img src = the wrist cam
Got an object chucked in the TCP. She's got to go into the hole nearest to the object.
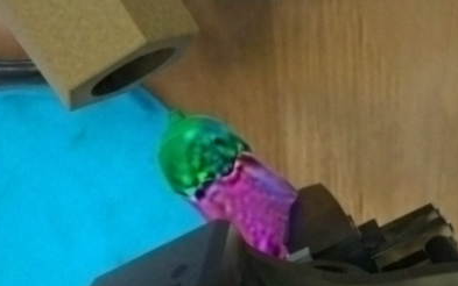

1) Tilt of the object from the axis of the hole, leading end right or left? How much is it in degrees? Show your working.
Leading end at [171, 111]
50 mm back along its center line: [257, 238]
If it were straight, that would be at [258, 239]
The difference has a component of 0.1 px right
At about 3.07 px/mm, that's 0.1 / 3.07 = 0.0 mm
Its tail end leans asin(0.0 / 50) = 0° that way
Answer: 0°

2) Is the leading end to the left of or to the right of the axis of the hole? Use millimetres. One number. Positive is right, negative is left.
+2.5

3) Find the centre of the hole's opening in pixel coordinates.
[135, 71]

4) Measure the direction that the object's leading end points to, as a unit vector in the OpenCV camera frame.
[-0.52, -0.84, -0.16]

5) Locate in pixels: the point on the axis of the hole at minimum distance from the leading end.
[165, 116]

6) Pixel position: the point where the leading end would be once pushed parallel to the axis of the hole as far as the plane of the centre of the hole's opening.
[140, 64]
